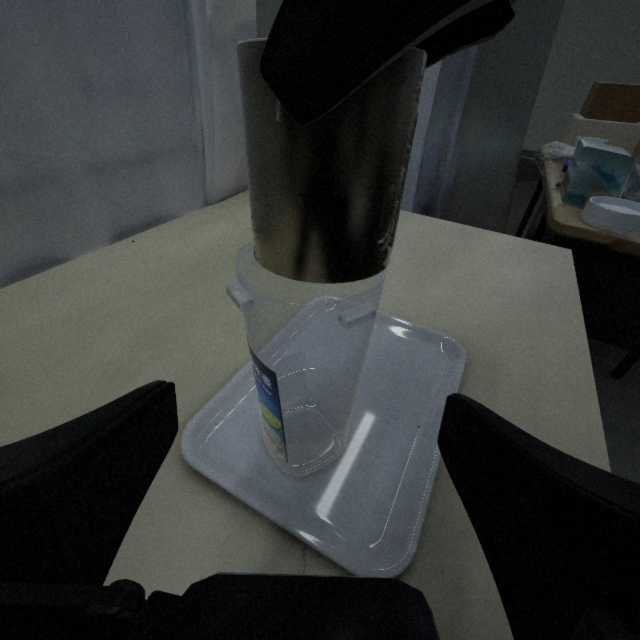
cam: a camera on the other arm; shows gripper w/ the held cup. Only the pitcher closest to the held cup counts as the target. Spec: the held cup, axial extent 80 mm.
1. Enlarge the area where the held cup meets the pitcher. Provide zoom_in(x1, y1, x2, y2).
zoom_in(130, 100, 470, 440)
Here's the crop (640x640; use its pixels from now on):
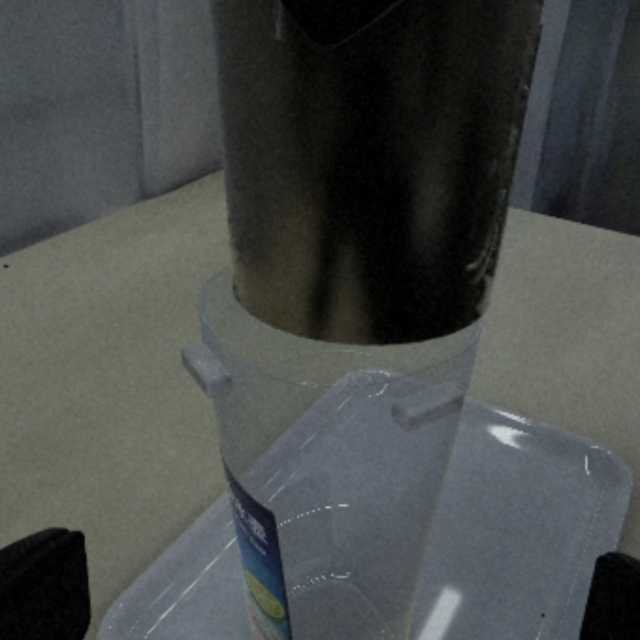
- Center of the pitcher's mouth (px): (339, 301)
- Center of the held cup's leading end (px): (362, 285)
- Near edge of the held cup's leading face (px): (361, 347)
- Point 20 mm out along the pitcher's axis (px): (341, 233)
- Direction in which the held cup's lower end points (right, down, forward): [-0.04, 0.82, 0.57]
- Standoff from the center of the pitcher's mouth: 6 mm
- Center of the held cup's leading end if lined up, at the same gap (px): (339, 280)
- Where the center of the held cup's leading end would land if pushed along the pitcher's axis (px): (360, 306)
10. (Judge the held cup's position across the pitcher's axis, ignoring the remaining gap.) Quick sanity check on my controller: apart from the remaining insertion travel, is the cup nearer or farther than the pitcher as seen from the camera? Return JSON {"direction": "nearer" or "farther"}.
{"direction": "nearer"}
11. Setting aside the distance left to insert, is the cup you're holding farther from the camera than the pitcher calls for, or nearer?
Nearer
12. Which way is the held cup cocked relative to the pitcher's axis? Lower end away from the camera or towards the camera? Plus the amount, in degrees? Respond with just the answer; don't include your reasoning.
4° towards
